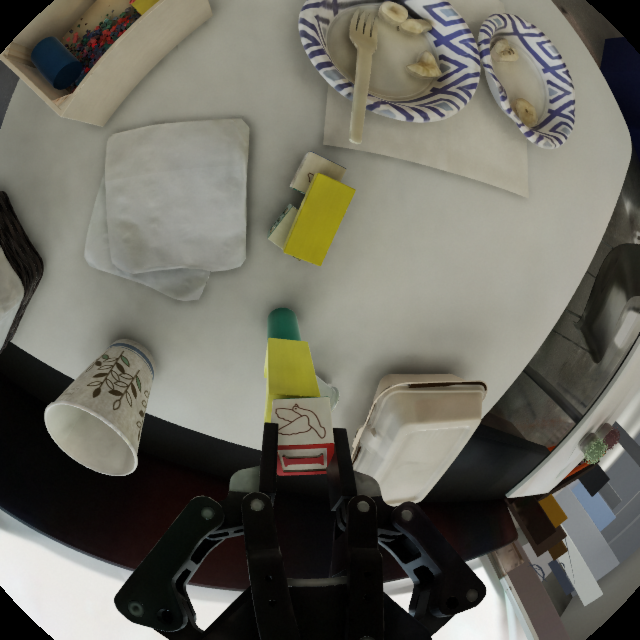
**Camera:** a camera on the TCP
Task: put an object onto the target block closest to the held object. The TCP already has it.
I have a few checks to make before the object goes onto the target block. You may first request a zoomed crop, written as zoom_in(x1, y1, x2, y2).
zoom_in(240, 360, 390, 510)
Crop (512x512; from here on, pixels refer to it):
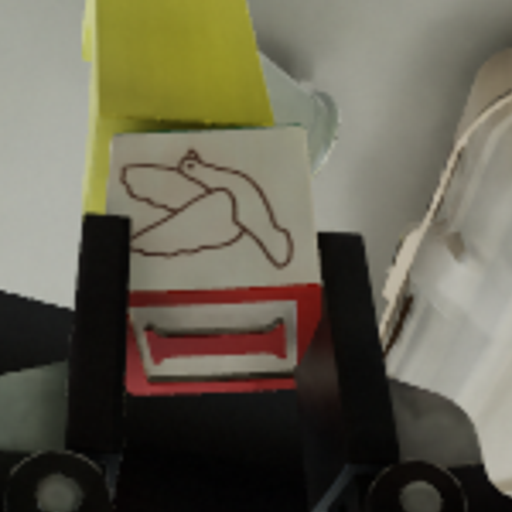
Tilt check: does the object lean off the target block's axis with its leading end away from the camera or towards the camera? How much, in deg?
4° towards
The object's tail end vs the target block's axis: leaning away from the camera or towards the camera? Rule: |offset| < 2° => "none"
Away
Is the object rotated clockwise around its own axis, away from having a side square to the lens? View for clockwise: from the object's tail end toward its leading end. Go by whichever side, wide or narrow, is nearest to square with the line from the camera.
No
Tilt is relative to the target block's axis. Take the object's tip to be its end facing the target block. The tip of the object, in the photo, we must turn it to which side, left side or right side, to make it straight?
left
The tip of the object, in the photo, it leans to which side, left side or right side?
right
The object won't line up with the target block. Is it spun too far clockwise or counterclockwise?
It's spun 14° too far counterclockwise.
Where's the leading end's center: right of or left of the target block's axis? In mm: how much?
6.2 mm right
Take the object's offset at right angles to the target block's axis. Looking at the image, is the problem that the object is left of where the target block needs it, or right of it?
It's right of it.
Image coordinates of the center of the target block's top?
(175, 185)
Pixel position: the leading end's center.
(214, 190)
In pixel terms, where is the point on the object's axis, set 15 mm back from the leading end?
(215, 264)
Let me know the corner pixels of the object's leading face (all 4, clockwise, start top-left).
(110, 132), (305, 123), (306, 238), (135, 246)
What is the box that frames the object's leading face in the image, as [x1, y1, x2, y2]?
[110, 123, 306, 246]
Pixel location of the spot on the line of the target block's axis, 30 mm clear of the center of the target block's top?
(194, 327)
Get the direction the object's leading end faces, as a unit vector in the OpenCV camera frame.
[-0.05, -0.52, 0.85]
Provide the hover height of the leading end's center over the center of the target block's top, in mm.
5.1
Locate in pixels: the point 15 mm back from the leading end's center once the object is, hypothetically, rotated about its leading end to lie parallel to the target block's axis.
(226, 259)
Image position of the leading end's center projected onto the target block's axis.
(178, 207)
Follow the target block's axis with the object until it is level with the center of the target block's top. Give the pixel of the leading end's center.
(210, 168)
